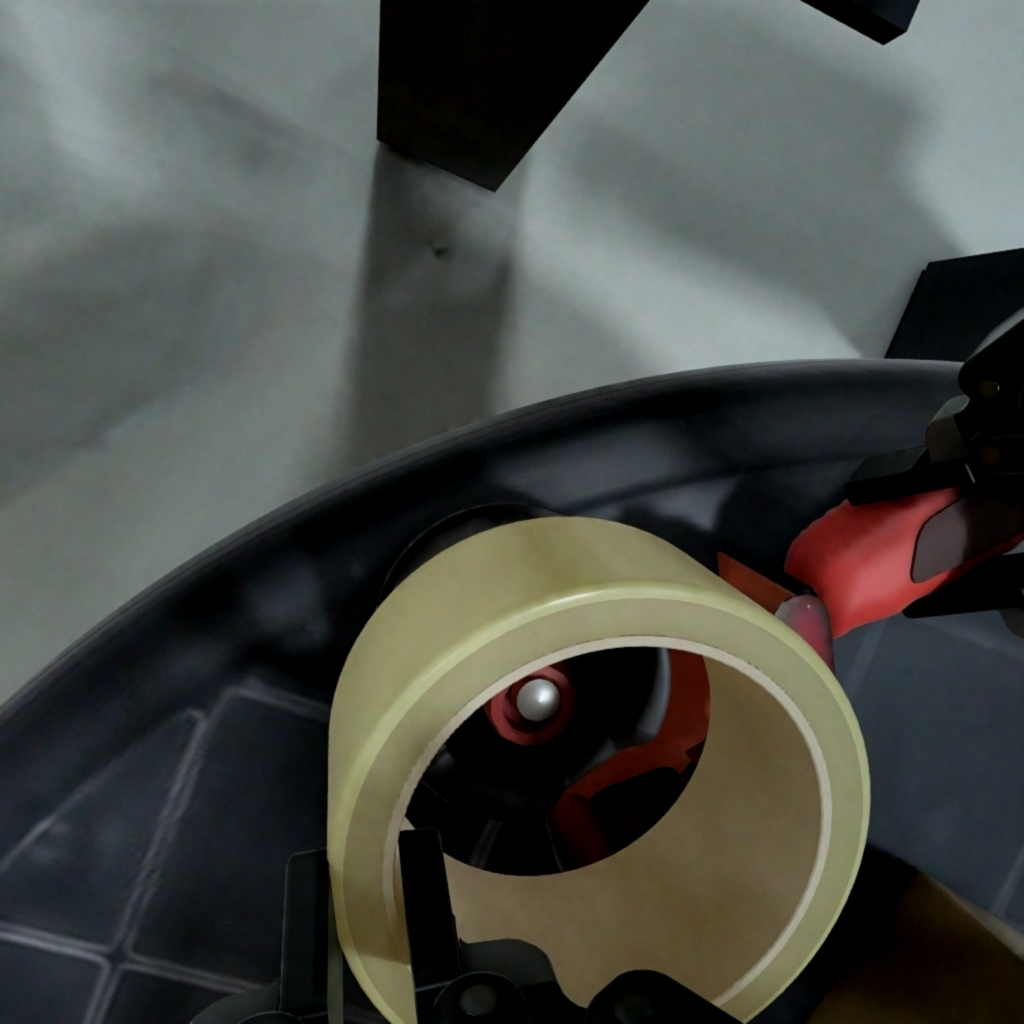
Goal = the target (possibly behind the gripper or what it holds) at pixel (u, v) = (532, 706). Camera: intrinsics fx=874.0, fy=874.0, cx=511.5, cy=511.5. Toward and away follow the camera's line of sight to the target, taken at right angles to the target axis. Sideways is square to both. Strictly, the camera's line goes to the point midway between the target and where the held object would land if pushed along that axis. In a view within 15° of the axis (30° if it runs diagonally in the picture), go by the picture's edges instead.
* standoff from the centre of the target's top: 22.9 mm
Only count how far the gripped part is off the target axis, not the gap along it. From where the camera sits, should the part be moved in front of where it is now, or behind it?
behind
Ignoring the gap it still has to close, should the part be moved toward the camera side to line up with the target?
No
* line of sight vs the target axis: 25.4°
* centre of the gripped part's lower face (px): [551, 725]
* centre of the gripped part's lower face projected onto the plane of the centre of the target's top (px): [532, 687]
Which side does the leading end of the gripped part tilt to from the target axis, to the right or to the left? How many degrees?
left, 0.8°
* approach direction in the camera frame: [-0.16, -0.18, 0.97]
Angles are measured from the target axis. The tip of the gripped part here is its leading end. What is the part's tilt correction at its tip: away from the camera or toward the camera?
The tip needs 3.1° away from the camera.
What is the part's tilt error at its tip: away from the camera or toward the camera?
The tip is off by 3.1° toward the camera.
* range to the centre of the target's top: 22.6 cm
